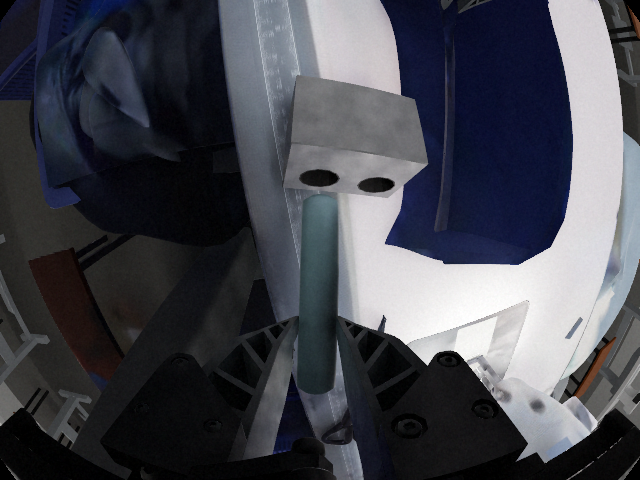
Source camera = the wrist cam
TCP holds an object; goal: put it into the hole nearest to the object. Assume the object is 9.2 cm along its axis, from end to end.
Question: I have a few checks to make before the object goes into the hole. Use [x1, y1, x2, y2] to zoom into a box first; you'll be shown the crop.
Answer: [220, 100, 410, 290]
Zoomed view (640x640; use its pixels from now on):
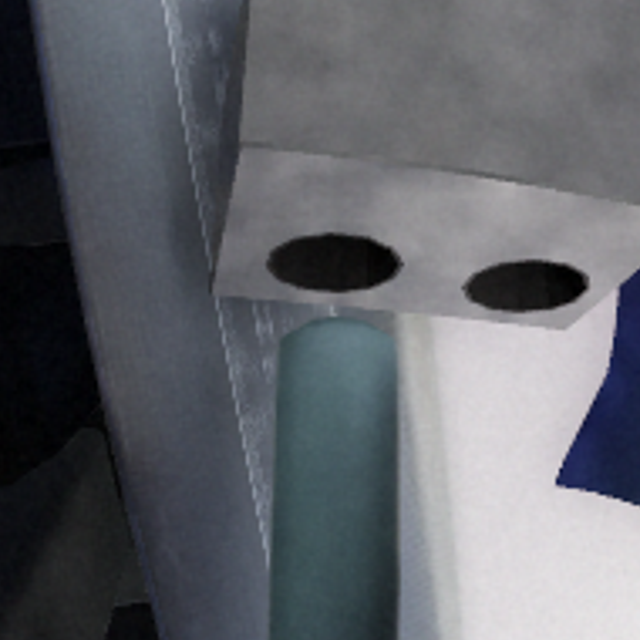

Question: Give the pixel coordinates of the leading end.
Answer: x=338, y=331

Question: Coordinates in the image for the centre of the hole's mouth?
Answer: x=334, y=265

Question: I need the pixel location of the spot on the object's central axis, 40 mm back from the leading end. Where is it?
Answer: x=332, y=607

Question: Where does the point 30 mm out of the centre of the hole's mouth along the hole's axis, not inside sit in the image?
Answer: x=332, y=450

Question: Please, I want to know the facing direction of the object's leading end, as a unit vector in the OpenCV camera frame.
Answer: [0.02, -0.97, 0.23]

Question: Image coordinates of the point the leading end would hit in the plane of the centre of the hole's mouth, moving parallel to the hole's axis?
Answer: x=339, y=251

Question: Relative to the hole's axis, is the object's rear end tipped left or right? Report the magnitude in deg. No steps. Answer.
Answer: left, 1 deg

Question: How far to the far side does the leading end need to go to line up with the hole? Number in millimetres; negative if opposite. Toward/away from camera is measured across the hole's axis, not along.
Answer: 5
